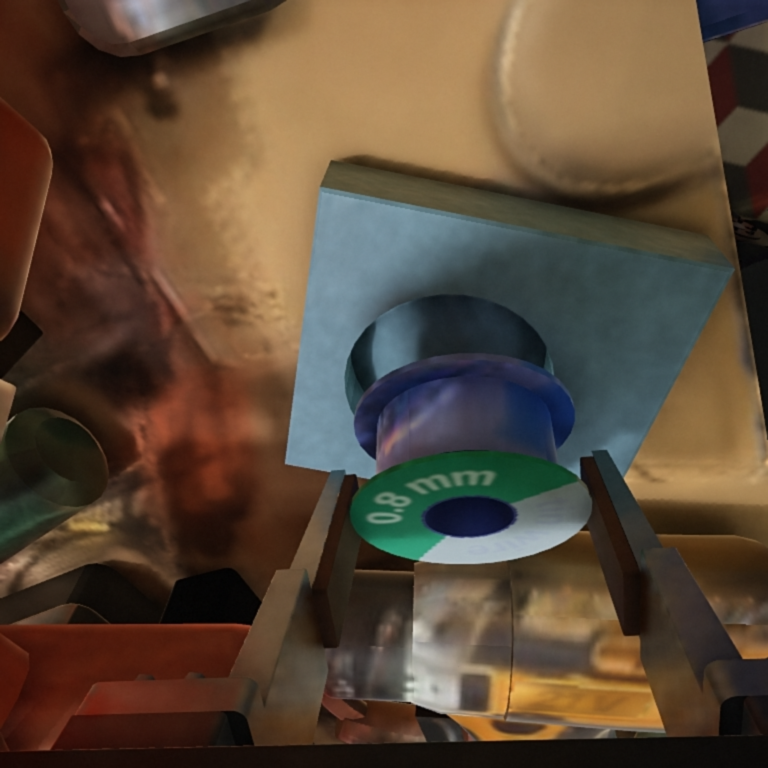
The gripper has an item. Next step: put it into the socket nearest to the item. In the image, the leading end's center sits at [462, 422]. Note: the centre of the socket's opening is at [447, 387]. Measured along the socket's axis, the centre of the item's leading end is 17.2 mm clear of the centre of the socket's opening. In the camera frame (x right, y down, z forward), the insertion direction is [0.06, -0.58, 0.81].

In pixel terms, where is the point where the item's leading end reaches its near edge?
[462, 353]
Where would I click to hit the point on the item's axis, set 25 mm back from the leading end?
[468, 509]
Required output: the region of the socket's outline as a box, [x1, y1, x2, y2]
[344, 294, 553, 464]
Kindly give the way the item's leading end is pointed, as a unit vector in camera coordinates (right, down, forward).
[0.01, -0.80, 0.60]
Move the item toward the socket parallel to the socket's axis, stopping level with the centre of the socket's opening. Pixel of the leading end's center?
[460, 383]
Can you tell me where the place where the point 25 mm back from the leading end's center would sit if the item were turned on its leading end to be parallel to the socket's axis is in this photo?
[465, 489]
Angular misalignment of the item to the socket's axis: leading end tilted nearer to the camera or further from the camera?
nearer
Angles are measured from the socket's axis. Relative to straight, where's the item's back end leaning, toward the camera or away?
It's leaning away from the camera.
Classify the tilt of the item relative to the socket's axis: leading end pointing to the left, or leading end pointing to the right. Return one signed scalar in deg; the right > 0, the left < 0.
-1
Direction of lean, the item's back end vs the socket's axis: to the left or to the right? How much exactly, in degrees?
right, 1°
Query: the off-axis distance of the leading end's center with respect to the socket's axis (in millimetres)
3.7 mm
